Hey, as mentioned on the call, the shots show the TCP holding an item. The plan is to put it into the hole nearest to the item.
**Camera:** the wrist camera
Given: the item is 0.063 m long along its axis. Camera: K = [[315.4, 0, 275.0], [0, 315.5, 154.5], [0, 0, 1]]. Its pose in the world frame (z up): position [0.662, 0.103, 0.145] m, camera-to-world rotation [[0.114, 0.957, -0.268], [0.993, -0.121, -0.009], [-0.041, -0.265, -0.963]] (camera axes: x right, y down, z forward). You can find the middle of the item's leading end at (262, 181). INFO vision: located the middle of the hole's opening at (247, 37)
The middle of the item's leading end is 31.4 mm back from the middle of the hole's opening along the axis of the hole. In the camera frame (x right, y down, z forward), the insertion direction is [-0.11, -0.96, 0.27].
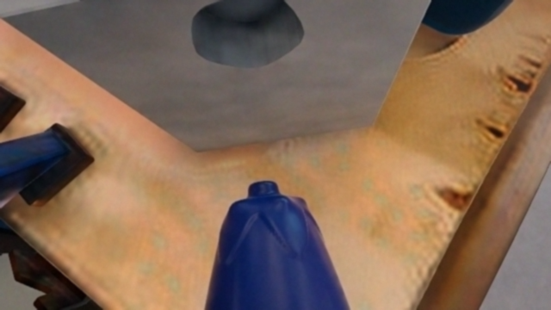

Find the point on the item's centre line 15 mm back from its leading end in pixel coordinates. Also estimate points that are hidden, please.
(269, 246)
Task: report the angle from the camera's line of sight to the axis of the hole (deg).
54
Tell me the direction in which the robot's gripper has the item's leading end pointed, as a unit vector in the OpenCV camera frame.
[-0.11, -0.97, 0.22]
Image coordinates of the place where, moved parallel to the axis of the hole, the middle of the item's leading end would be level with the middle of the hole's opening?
(250, 65)
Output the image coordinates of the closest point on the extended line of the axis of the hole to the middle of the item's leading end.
(261, 170)
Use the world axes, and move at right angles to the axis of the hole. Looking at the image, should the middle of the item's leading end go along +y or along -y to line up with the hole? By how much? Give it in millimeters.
0.8 mm +y
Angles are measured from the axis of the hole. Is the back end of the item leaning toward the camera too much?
No
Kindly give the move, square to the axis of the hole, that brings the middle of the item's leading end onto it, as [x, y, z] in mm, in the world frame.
[0.0, 0.8, 11.9]
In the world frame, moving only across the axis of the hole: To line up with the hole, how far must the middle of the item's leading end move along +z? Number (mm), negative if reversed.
11.9
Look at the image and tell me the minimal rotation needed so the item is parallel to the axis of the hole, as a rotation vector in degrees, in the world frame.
[0, -3, 0]
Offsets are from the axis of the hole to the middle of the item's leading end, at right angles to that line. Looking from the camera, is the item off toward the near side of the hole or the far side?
Far side
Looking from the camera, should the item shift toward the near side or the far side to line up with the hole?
Near side
